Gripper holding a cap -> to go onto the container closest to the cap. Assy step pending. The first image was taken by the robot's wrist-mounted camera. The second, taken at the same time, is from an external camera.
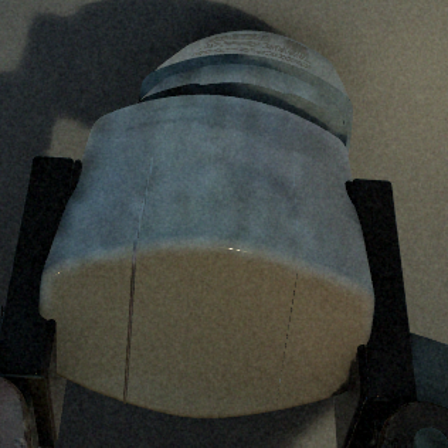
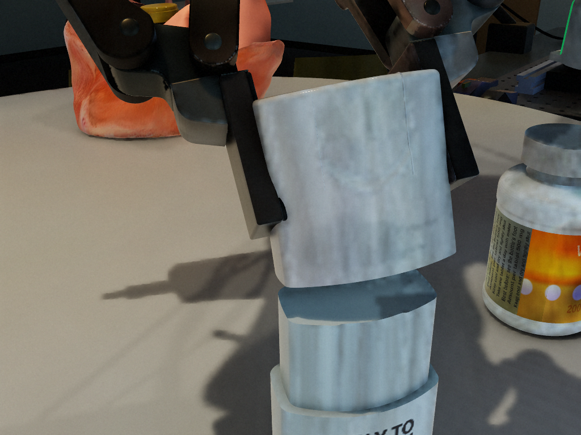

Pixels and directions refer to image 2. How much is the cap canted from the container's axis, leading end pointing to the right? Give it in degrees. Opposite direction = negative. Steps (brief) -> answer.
Leading end at (364, 262)
30 mm back along its center line: (347, 146)
If it were straight, that would be at (368, 151)
The difference has a component of 21.5 px to the left
At about 4.21 px/mm, that's 21.5 / 4.21 = 5.1 mm
Its back end leans asin(5.1 / 30) = 10° that way, so its leading end points to the right
Final answer: 10

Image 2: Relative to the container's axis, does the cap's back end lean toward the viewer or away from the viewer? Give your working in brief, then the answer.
If it were straight, the cap would be seen about 59° from end-on
It's seen about 73° from end-on
Its back end leans 73 - 59 = 14° away from the viewer, so its leading end points toward the viewer
Final answer: Away

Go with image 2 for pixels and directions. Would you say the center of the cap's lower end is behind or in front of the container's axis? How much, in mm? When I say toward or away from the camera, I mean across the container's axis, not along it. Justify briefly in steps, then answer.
Leading end at (364, 262), container at (356, 292)
Gap along the axis ≈ 6.7 mm
Pushed straight on, it lands at (363, 284)
Its miss has a component of 7.9 px away from the viewer
Scale that way ≈ 2.13 px/mm
Offset = 7.9 / 2.13 = 3.7 mm
Final answer: Behind, 3.7 mm
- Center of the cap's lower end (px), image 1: (216, 173)
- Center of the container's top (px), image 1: (236, 152)
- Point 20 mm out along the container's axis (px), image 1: (230, 176)
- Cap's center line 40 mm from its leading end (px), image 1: (211, 312)
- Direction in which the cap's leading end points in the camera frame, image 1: [0.01, -0.45, 0.89]
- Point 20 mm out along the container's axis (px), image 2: (358, 222)
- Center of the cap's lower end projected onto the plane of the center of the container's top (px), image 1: (219, 165)
